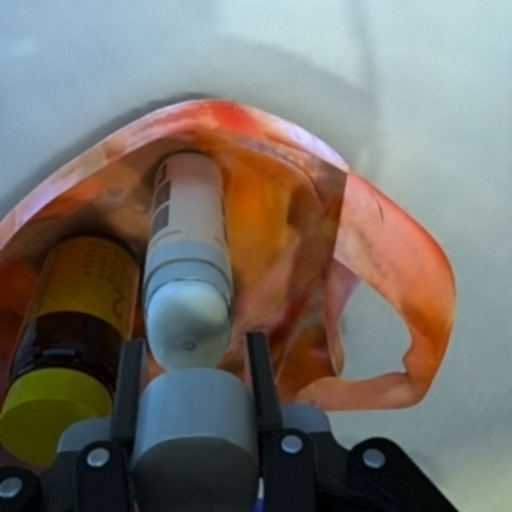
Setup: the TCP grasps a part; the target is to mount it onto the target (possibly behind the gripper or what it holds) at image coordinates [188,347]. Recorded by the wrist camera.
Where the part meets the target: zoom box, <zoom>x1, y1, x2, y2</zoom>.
<zoom>30, 232, 310, 512</zoom>
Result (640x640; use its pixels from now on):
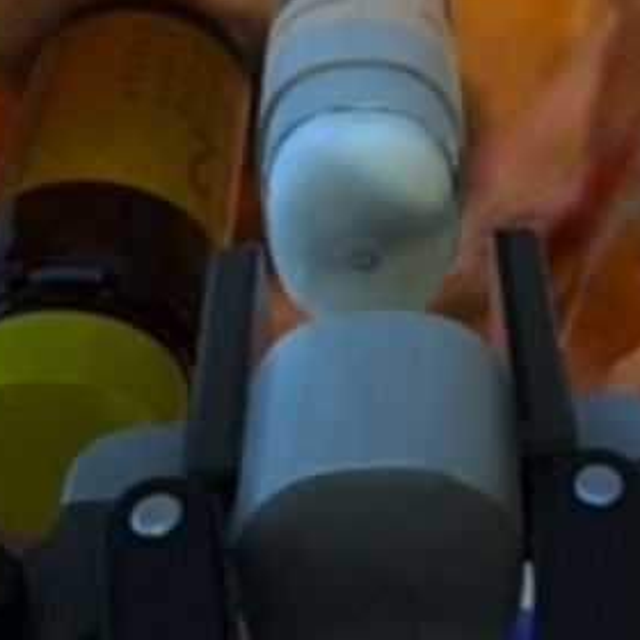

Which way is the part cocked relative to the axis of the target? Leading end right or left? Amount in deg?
Right, 0.7°

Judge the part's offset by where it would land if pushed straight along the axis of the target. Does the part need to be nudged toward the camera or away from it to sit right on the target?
Away from it

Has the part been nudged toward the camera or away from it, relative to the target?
Toward it

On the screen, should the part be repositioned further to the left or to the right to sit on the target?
It should be repositioned further to the left.

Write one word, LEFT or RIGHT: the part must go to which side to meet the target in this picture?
LEFT

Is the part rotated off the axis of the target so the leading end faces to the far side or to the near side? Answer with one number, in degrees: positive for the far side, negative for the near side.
-1.0

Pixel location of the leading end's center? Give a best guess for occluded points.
(383, 436)

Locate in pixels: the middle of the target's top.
(361, 263)

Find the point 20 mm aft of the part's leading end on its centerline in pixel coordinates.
(381, 587)

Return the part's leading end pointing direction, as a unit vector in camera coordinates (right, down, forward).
[-0.07, -0.58, 0.81]

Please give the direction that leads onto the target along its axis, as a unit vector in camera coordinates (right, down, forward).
[-0.08, -0.57, 0.82]

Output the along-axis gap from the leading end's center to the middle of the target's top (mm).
32 mm

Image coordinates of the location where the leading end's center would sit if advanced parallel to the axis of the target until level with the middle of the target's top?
(382, 254)
